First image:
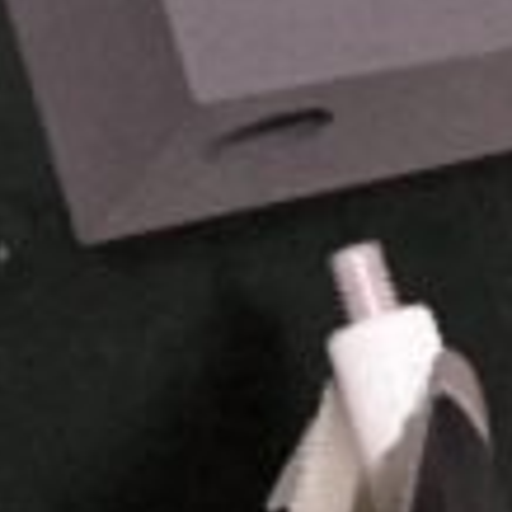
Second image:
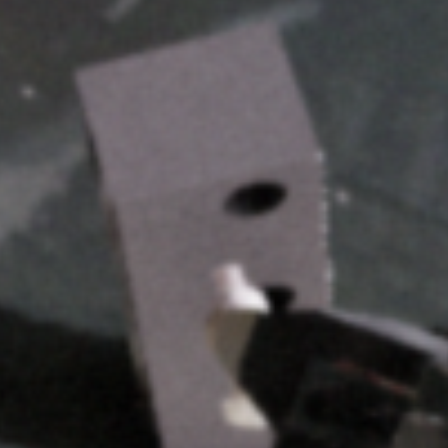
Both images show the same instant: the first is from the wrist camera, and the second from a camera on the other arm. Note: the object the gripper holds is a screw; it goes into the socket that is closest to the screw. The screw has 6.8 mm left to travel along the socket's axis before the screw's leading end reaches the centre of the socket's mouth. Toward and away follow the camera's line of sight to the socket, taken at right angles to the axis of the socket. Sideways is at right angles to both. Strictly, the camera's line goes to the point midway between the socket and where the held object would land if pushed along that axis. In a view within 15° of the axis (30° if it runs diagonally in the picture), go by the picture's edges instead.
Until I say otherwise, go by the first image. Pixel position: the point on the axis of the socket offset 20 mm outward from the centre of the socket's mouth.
[371, 455]
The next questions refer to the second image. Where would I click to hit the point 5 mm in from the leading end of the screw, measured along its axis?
[234, 299]
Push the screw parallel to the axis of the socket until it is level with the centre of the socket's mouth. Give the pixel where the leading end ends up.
[214, 232]
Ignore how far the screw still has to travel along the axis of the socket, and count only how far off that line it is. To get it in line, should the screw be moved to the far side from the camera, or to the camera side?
To the camera side, 5.6 mm.
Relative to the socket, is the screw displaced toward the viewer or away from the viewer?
Away from the viewer
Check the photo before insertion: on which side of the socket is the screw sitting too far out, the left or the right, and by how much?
The left, 6.3 mm
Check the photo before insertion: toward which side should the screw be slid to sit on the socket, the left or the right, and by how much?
The right, 6.3 mm
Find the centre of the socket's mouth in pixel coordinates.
[254, 199]
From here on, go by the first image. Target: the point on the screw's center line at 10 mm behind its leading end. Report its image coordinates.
[399, 393]
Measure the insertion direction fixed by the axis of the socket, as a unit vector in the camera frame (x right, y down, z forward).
[-0.31, -0.94, 0.16]
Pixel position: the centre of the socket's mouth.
[267, 137]
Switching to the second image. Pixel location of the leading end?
[226, 270]
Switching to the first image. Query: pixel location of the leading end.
[351, 247]
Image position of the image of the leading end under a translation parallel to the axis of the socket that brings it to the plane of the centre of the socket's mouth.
[319, 150]
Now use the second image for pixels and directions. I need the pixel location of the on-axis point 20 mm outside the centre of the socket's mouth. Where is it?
[293, 315]
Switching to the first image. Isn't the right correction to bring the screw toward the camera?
Yes
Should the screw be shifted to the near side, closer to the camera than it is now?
Yes
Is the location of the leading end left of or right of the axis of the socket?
Right
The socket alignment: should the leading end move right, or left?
Left
